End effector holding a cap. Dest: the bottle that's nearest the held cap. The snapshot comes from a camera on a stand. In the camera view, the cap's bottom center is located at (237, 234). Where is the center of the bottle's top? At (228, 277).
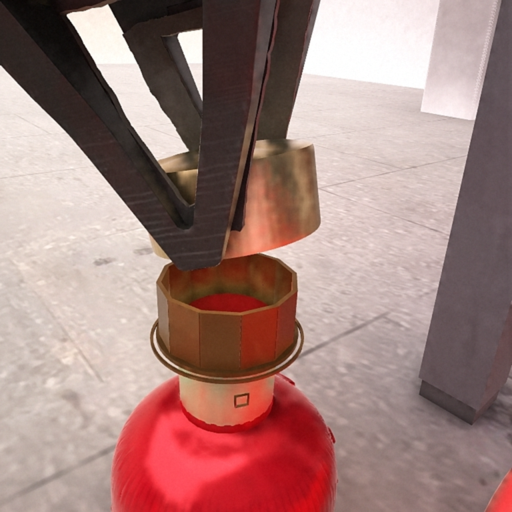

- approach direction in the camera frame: [-0.03, 0.90, 0.43]
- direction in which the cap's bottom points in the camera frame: [0.16, 0.95, 0.29]
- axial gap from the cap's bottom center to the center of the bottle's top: 14.3 mm
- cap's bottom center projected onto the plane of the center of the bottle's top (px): (236, 278)
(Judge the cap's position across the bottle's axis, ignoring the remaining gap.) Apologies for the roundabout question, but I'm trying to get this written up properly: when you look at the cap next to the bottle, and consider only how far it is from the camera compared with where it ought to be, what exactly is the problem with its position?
It's too close to the camera
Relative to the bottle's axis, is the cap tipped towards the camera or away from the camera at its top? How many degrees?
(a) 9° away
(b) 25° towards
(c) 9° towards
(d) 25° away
a
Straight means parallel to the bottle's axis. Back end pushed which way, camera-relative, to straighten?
Toward the camera.
